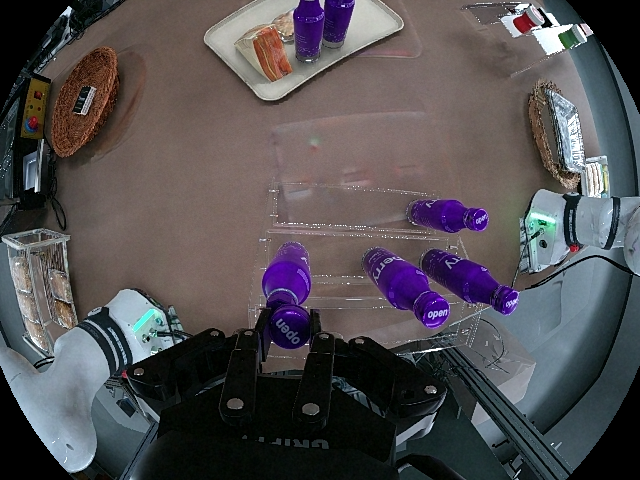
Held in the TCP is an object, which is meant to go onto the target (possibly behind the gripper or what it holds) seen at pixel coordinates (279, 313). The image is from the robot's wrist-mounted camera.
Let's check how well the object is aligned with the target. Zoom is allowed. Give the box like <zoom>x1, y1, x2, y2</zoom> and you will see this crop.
<zoom>260, 270, 360, 370</zoom>
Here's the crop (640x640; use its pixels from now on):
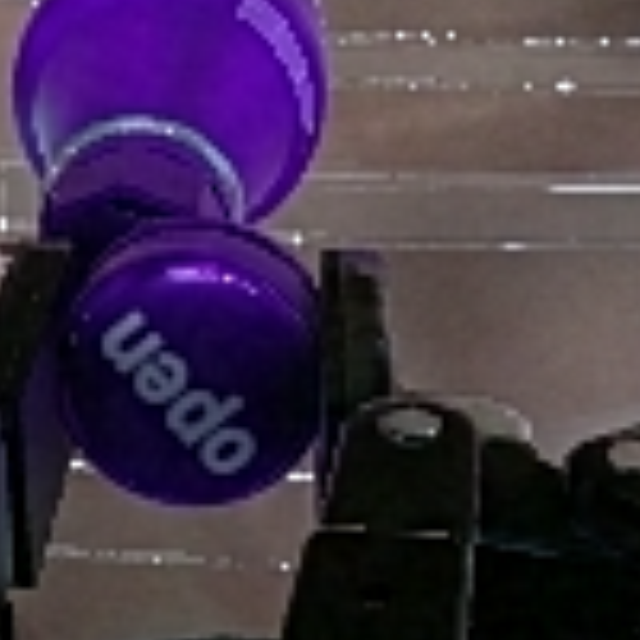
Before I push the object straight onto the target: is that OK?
No. Swing the object's rear end 3° right and 12° to the far side, pivoting on its leading end. Shift the object 9 mm left and 2 mm to the near side. Then slide it straight on.
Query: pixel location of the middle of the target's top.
(127, 278)
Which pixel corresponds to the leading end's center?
(200, 340)
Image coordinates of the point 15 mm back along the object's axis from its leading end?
(190, 381)
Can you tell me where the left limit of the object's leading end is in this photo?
(72, 315)
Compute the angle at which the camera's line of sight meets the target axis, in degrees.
27°
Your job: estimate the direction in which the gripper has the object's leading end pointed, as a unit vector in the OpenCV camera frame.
[-0.04, 0.06, 1.00]
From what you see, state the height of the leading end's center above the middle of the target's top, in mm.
8 mm
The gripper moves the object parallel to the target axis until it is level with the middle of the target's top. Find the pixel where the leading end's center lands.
(204, 308)
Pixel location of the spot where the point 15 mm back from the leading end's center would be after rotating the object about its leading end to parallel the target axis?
(193, 409)
